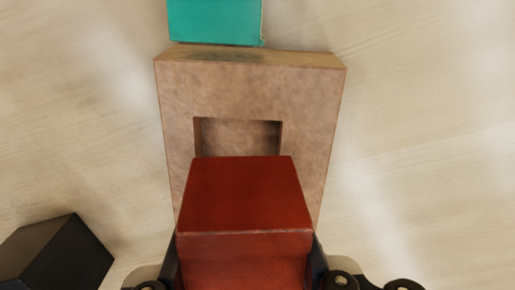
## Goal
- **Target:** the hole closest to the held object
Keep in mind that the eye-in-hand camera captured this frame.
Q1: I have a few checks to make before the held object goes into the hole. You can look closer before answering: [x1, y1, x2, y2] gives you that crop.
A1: [140, 0, 430, 290]
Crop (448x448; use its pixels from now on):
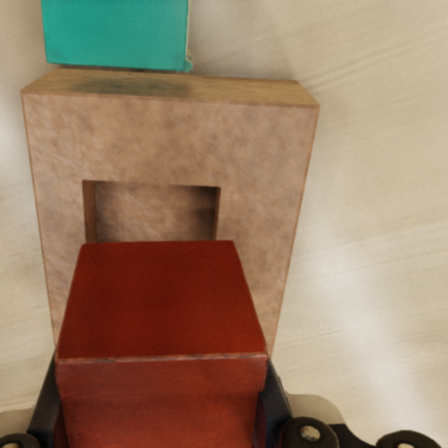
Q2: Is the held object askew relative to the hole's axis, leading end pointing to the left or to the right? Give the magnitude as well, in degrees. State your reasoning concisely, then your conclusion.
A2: Leading end at (158, 299)
50 mm back along its center line: (161, 425)
If it were straight, that would be at (142, 423)
The difference has a component of 18.7 px to the right
At about 3.89 px/mm, that's 18.7 / 3.89 = 4.8 mm
Its back end leans asin(4.8 / 50) = 6° that way, so its leading end points to the left
So: left, 6°
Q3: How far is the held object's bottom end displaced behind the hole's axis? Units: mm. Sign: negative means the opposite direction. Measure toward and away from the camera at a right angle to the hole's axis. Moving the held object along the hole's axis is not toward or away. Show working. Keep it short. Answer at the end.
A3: Leading end at (158, 299), hole at (150, 242)
Gap along the axis ≈ 24.6 mm
Pushed straight in, it lands at (163, 260)
Its miss has a component of 16.2 px away from the viewer
Scale that way ≈ 2.1 px/mm
Offset = 16.2 / 2.1 = 7.7 mm
So: 7.7
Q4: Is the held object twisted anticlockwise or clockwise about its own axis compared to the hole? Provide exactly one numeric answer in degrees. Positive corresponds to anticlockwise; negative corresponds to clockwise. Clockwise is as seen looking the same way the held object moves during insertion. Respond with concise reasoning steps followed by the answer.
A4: Across its leading end, its midline runs from (86, 301) to (229, 297)
Matched to the hole, that would run from (86, 299) to (229, 299)
So it's rolled about 2° anticlockwise
So: 2
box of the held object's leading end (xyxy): [79, 238, 234, 352]
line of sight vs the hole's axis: 32°
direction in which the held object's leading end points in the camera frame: [-0.06, -0.50, 0.87]
